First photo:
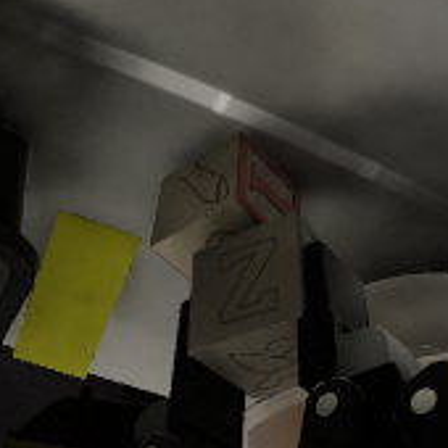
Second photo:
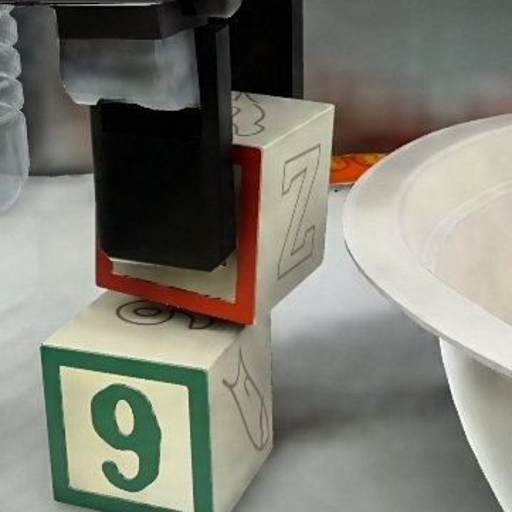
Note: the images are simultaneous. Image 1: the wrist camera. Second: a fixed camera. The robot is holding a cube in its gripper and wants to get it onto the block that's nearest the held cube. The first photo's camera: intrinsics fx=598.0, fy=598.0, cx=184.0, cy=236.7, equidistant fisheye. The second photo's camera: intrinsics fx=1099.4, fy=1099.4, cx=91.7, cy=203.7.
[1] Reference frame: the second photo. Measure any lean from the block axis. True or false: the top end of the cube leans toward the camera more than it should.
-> True

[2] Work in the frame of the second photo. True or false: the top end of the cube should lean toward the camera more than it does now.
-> False

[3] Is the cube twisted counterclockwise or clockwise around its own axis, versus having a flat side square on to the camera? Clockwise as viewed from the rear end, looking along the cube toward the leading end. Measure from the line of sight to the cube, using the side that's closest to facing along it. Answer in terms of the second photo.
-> clockwise

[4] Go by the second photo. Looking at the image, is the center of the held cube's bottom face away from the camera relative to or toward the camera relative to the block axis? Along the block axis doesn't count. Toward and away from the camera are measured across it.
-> away

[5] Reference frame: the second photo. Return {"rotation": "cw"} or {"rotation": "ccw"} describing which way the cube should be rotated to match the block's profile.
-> {"rotation": "ccw"}

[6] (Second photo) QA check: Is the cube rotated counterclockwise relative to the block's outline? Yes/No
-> No

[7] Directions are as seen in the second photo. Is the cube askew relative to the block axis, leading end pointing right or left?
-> left

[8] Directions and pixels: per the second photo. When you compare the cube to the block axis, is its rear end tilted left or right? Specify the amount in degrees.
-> right, 4.0 deg
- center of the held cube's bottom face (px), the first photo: (273, 262)
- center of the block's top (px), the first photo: (226, 256)
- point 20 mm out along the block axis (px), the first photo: (221, 315)
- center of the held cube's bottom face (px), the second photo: (212, 275)
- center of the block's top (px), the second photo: (158, 319)
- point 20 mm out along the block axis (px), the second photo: (152, 207)
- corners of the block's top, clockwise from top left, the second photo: (37, 344), (118, 278), (272, 296), (207, 370)
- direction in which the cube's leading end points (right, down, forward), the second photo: [0.00, 0.94, 0.34]
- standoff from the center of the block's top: 4.3 mm
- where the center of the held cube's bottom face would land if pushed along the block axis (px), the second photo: (213, 298)
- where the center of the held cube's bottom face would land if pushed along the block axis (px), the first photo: (273, 250)

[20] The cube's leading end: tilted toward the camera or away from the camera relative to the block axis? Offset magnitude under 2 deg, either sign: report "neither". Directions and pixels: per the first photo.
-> toward
